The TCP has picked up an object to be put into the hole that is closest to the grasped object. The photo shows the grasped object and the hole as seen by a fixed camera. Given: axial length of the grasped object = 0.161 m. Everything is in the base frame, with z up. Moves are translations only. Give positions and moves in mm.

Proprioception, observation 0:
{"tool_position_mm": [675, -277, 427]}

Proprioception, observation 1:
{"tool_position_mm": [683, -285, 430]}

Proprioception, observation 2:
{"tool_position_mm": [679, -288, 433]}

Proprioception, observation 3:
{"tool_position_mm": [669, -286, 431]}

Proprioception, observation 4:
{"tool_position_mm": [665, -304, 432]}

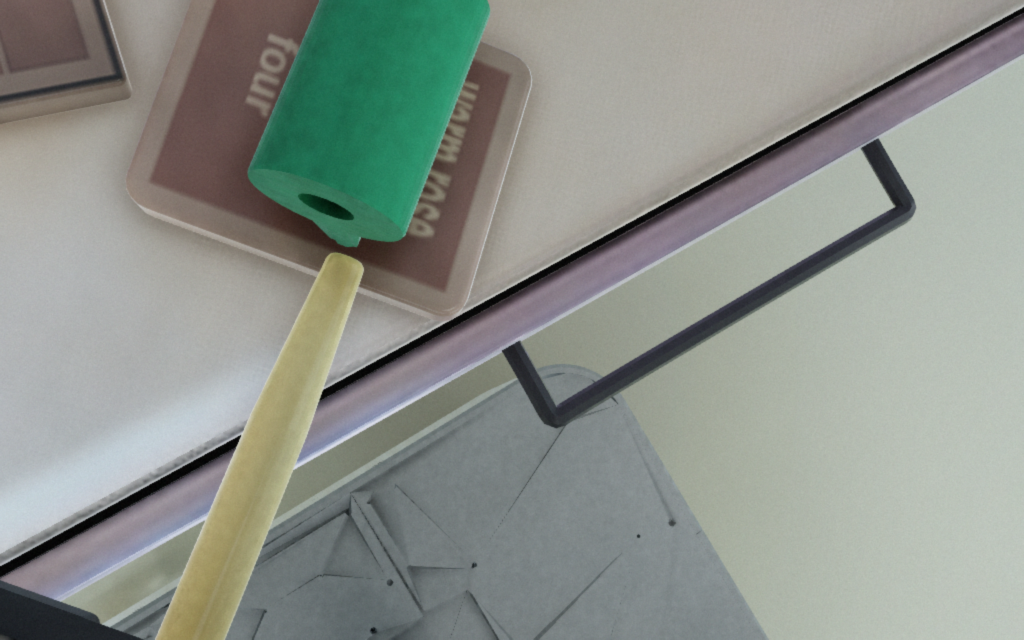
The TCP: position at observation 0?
[675, -277, 427]
